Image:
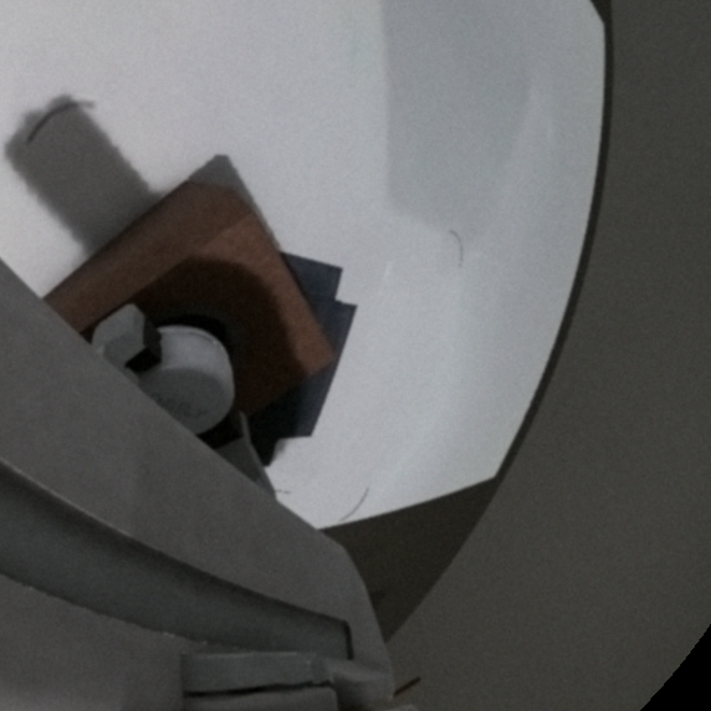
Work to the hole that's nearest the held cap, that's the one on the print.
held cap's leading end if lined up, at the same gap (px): (189, 382)
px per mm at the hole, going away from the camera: 1.7

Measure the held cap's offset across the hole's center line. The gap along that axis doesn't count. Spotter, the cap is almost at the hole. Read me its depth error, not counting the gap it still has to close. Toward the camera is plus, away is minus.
+10 mm

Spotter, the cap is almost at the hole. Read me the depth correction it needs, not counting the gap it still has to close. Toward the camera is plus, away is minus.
-10 mm

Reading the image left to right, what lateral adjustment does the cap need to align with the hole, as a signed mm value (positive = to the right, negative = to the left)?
+4 mm
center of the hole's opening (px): (181, 359)
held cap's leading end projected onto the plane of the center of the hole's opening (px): (166, 345)
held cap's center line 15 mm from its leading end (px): (178, 397)

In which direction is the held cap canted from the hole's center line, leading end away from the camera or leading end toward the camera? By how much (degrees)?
away, 6°

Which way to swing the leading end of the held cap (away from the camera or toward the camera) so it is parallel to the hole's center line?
toward
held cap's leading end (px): (174, 369)
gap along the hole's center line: 13 mm
